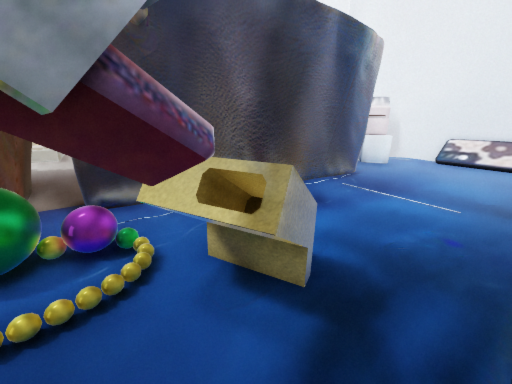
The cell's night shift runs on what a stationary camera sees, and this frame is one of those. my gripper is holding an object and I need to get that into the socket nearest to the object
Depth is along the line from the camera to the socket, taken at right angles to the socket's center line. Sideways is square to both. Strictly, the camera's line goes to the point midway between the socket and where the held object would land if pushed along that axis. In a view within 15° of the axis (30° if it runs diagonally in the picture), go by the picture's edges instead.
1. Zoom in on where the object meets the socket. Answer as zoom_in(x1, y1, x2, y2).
zoom_in(10, 0, 320, 310)
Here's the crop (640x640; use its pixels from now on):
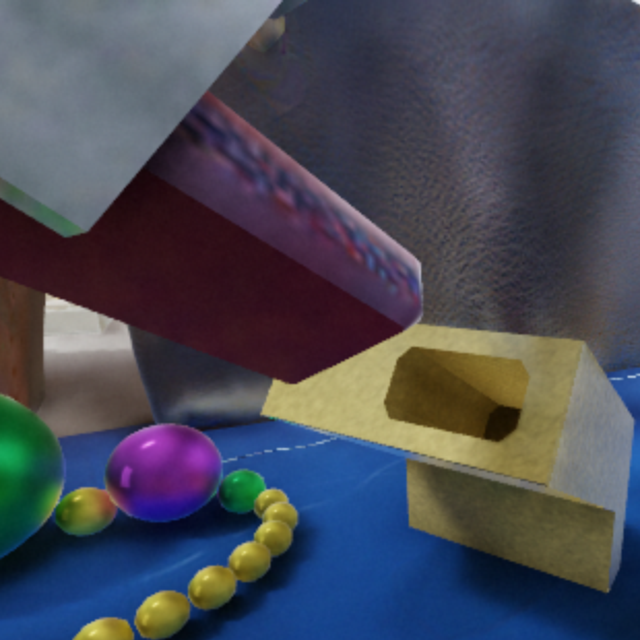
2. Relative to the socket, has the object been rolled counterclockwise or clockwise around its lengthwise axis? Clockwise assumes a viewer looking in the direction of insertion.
Counterclockwise
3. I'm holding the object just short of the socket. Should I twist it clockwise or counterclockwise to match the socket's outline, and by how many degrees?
Clockwise, 25 degrees.
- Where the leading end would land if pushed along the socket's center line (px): (453, 387)
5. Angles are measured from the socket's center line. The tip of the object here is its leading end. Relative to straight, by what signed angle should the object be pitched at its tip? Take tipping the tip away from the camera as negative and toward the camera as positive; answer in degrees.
-9°
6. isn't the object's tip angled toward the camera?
yes
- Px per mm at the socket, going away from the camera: 4.9
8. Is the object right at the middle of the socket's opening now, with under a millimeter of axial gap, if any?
No
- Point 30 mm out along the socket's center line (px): (321, 311)
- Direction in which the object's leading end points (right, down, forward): [0.52, 0.31, 0.79]
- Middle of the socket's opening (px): (452, 390)
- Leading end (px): (360, 329)
